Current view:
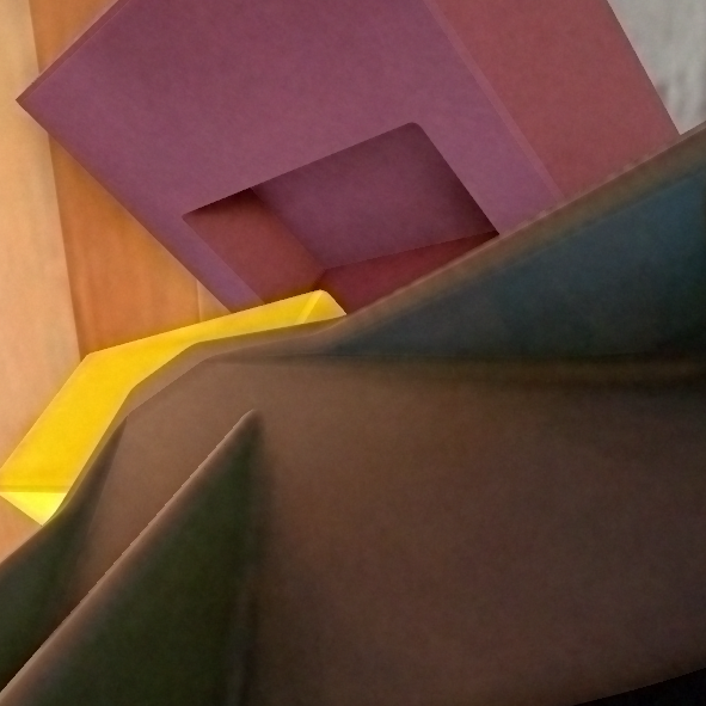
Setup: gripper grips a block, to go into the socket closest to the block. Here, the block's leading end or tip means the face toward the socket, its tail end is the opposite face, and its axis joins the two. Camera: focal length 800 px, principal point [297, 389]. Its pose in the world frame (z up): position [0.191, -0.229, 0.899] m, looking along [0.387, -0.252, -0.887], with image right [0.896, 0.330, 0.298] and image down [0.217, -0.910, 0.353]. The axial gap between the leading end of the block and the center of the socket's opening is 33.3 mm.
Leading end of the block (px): [249, 388]
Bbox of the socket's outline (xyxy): [179, 119, 540, 326]
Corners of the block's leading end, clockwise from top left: [88, 350], [324, 283], [460, 438], [203, 452]
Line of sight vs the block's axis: 64°
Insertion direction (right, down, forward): [0.48, -0.79, 0.39]
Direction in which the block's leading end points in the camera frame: [0.44, -0.77, 0.47]
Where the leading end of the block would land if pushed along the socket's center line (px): [350, 230]

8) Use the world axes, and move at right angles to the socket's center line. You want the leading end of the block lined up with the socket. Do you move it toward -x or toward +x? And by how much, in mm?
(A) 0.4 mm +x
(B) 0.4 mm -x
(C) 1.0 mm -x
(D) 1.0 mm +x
D

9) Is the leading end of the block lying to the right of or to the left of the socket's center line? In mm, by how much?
Right, 0.4 mm

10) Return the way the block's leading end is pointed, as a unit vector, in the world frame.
[0.41, 0.73, -0.55]

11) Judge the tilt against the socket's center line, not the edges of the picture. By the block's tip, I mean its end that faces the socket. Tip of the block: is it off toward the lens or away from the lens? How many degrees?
Away from the lens, 5°

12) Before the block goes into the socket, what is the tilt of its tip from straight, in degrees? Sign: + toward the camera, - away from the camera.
-5°

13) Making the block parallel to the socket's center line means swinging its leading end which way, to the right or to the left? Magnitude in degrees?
Right, 1°

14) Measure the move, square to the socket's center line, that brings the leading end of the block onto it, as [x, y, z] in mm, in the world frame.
[1.0, -3.9, -5.5]

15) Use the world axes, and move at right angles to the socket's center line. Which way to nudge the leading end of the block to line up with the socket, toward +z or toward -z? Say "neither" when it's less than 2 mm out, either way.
-z

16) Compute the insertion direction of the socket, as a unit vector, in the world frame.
[0.41, 0.78, -0.48]

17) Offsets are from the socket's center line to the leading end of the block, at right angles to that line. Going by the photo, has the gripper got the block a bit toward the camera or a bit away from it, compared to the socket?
A bit toward the camera, 6.8 mm.

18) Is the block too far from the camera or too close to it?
Too close to the camera, by 6.8 mm.
